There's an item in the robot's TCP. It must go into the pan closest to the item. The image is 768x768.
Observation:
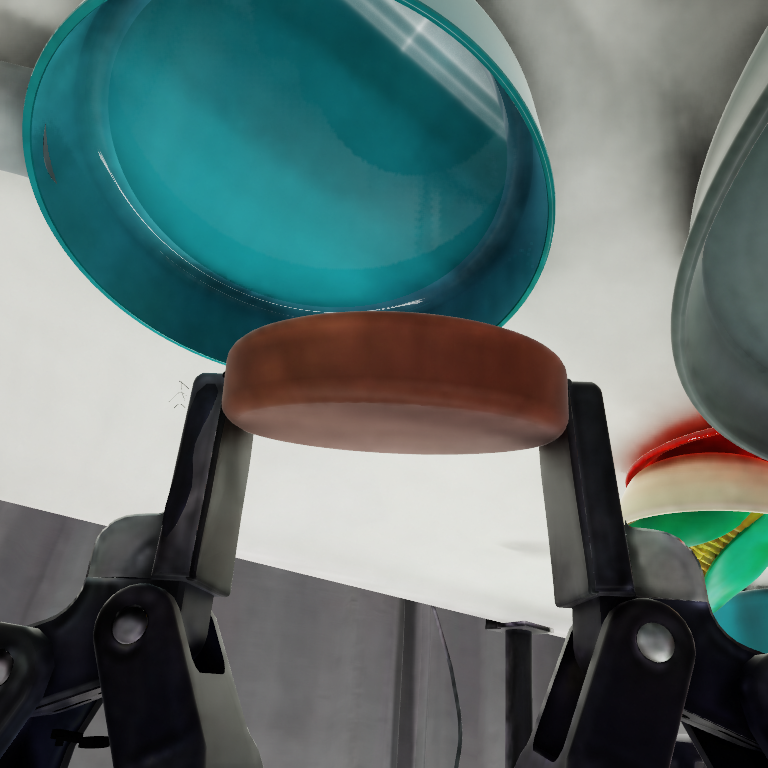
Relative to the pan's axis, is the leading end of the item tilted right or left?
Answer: Left
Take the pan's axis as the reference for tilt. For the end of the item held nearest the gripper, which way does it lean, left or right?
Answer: right
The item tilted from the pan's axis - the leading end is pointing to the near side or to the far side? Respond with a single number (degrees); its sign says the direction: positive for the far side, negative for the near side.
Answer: -19
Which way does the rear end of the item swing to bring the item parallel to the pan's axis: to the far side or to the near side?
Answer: Near side
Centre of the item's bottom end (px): (398, 366)
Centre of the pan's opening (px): (297, 247)
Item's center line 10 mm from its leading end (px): (396, 416)
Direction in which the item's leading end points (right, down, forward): [0.05, -0.97, 0.24]
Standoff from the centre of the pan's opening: 31.6 mm
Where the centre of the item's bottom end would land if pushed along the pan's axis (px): (404, 253)
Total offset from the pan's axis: 24.6 mm
